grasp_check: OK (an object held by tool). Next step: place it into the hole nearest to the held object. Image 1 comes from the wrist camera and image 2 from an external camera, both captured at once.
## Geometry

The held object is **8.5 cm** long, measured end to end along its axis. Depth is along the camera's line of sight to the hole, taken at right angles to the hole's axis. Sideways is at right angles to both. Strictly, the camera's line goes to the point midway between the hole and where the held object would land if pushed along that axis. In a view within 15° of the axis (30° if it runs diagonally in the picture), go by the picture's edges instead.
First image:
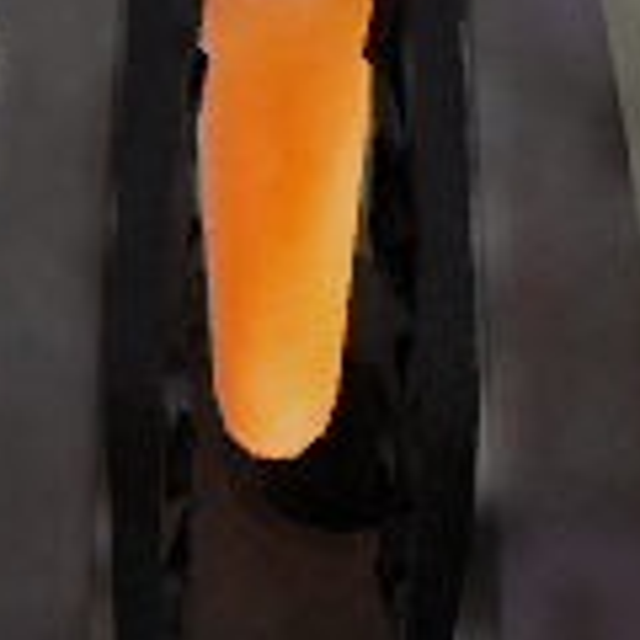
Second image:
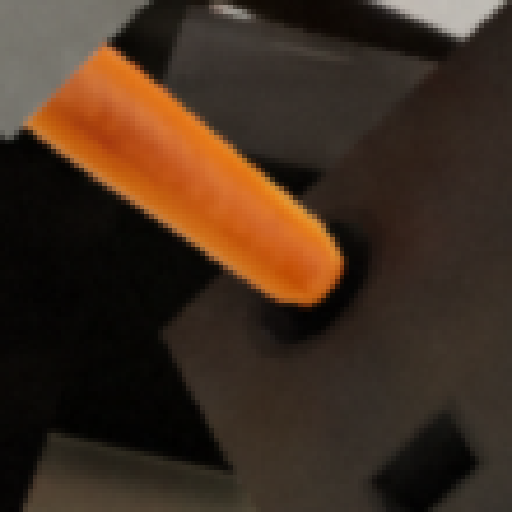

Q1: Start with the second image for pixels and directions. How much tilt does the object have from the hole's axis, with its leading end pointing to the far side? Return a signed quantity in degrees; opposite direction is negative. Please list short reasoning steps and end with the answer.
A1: Leading end at (319, 278)
20 mm back along its center line: (145, 145)
If it were straight, that would be at (158, 143)
The difference has a component of 9.5 px to the far side
At about 6.7 px/mm, that's 9.5 / 6.7 = 1.4 mm
Its tail end leans asin(1.4 / 20) = 4° that way, so its leading end points to the near side
=> -4

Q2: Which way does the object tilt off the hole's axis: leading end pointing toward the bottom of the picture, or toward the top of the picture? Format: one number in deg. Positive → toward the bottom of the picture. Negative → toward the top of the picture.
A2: -2

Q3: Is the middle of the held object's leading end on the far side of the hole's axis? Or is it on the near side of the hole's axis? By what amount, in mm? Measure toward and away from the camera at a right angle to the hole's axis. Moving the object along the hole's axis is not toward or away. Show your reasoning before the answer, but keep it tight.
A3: The second image: leading end at (319, 278), hole at (314, 283)
The first image: leading end at (274, 423), hole at (344, 444)
Let g be the gap along the axis, d the offset away from the second image's camera, and s the offset downward in the second image
s ≈ -0.5 mm
In the second image it looks -0.1 mm out along the axis: 0.83 g + 0.55 d = -0.1
In the first image it looks -4.0 mm across the axis (right is positive): 0.99 d + 0.11 s = -4.0
Solving: g = 2.5 mm, d = -4.0 mm
=> 4.0 mm to the near side

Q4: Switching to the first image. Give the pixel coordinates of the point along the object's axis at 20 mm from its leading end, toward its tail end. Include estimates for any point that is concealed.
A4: (280, 186)

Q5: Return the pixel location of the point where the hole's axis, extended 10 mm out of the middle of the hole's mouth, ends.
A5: (337, 336)

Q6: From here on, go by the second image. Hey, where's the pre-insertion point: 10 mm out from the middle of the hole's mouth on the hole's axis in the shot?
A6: (235, 216)

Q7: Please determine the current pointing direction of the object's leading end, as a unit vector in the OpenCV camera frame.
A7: [0.69, 0.55, 0.47]

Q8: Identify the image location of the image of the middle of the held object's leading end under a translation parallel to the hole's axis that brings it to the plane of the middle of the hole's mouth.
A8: (339, 295)

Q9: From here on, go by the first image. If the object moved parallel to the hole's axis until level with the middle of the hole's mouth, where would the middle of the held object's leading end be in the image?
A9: (277, 449)

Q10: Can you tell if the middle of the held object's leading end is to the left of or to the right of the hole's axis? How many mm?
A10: 4.0 mm left

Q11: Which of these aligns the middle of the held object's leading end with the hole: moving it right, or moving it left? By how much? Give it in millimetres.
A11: 4.0 mm right
